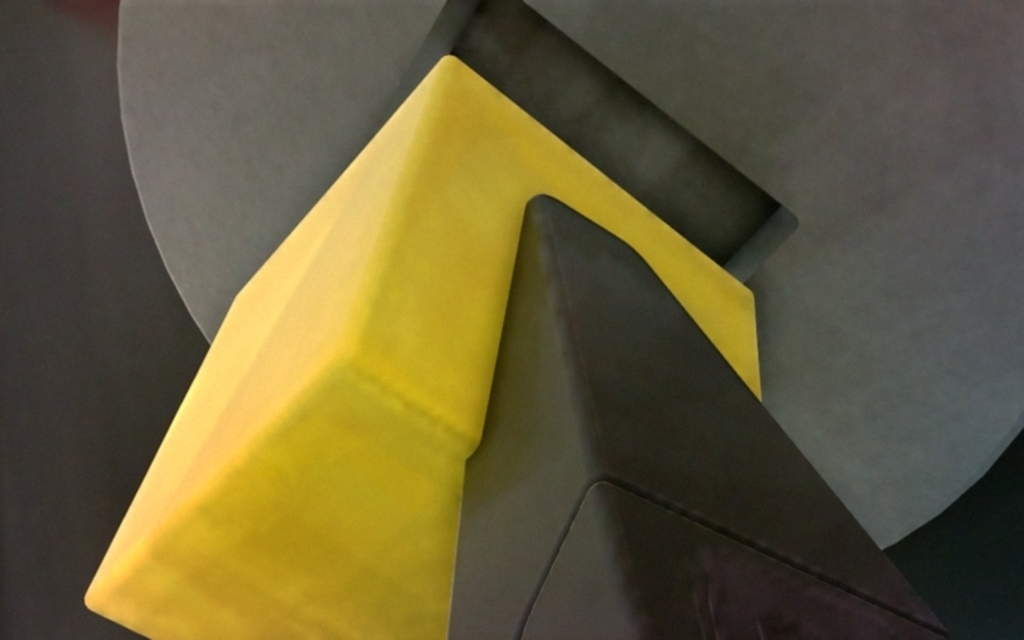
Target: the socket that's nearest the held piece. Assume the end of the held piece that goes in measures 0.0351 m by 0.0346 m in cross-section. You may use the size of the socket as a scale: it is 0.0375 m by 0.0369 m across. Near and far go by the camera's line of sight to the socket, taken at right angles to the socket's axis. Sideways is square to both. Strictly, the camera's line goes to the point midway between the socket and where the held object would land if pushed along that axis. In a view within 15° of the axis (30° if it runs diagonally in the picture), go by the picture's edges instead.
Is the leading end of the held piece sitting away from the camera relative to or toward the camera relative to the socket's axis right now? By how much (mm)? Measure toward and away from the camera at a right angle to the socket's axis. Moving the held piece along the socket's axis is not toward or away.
Away, 2.1 mm
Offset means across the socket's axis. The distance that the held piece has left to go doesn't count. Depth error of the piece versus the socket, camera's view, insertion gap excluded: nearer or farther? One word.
farther
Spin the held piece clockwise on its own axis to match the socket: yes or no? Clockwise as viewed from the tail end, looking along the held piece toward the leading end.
No
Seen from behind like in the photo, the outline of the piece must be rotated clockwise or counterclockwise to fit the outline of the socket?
counterclockwise
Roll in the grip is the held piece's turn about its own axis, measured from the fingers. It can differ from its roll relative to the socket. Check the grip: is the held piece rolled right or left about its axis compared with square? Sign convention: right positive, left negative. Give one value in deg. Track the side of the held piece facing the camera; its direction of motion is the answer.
-1
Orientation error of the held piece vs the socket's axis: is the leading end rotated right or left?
Left
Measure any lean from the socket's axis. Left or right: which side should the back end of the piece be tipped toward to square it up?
Left
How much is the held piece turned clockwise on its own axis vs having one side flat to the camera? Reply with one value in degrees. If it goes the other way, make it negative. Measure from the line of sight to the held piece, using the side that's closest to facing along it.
28
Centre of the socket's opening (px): (530, 233)
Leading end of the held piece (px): (486, 291)
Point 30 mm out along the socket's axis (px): (391, 411)
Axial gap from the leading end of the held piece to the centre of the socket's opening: 8.9 mm
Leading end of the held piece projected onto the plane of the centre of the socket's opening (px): (520, 247)
